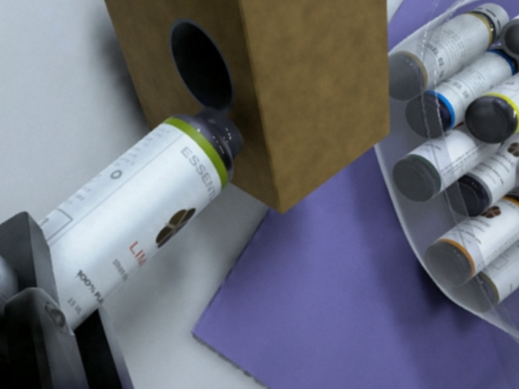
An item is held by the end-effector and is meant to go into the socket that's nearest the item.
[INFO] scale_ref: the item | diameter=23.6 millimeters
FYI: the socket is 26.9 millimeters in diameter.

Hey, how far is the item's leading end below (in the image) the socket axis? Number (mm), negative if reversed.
17.7
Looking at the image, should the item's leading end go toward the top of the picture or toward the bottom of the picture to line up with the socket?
up
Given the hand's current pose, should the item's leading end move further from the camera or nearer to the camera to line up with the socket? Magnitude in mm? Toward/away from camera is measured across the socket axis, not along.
4.5 mm further
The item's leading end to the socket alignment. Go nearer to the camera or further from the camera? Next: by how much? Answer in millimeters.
4.5 mm further
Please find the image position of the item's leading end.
(222, 130)
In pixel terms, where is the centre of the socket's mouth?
(200, 68)
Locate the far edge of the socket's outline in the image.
(183, 81)
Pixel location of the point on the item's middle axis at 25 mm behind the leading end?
(155, 189)
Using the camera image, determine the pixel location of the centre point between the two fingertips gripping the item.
(30, 288)
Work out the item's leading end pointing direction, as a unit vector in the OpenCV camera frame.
[0.68, -0.62, 0.40]
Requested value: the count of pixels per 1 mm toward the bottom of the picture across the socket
3.6
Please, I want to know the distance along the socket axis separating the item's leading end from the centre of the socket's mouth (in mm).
6.0
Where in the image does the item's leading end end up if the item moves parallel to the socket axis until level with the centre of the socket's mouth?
(238, 120)
